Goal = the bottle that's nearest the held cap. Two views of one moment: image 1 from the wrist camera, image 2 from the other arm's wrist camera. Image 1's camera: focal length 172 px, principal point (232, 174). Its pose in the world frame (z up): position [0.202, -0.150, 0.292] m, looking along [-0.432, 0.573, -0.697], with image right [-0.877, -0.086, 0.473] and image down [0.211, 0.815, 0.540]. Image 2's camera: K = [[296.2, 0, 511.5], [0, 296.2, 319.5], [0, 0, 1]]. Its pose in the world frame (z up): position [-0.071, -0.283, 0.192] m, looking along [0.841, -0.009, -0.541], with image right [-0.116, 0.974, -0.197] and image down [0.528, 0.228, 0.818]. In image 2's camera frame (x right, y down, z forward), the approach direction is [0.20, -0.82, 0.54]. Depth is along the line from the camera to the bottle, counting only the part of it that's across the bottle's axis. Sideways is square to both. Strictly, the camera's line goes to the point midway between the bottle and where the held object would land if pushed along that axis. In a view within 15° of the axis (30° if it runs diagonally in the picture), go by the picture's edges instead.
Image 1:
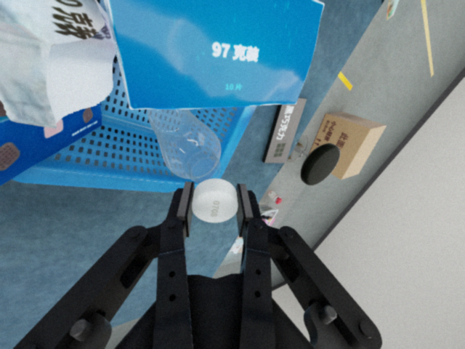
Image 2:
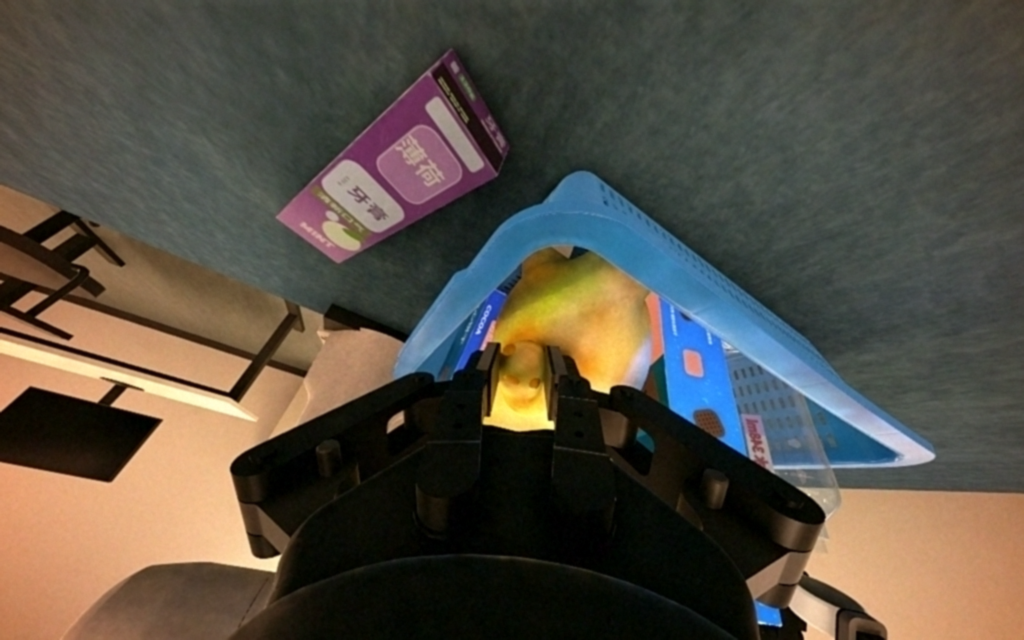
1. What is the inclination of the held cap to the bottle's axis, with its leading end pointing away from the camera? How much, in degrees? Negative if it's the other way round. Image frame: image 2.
-19

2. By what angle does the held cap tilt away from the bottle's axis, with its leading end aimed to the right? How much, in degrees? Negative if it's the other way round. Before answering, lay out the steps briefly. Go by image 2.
Leading end at (825, 592)
10 mm back along its center line: (824, 609)
If it were straight, that would be at (831, 613)
The difference has a component of 6.3 px to the left
At about 2.34 px/mm, that's 6.3 / 2.34 = 2.7 mm
Its back end leans asin(2.7 / 10) = 16° that way, so its leading end points to the right
=> 16

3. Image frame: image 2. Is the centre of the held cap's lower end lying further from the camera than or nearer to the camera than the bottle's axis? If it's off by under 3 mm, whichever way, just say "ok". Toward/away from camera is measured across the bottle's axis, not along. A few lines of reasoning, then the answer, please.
Image 2: leading end at (825, 592), bottle at (798, 548)
Image 1: leading end at (215, 194), bottle at (206, 171)
Let g be the gap along the axis, d the offset away from image 2's camera, and s the offset to the right in image 2
s ≈ 7.5 mm
In image 2 it looks 20.8 mm out along the axis: 1.0 g + 0.06 d = 20.8
In image 1 it looks -5.0 mm across the axis (right is positive): -0.96 d + 0.29 s = -5.0
Solving: g = 20.4 mm, d = 7.5 mm
=> further
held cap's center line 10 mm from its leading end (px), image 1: (215, 202)
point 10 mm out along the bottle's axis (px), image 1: (210, 177)
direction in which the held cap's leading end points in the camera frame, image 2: [0.20, -0.97, 0.15]
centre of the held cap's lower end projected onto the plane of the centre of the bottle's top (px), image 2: (814, 552)
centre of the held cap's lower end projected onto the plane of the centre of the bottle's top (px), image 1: (206, 180)
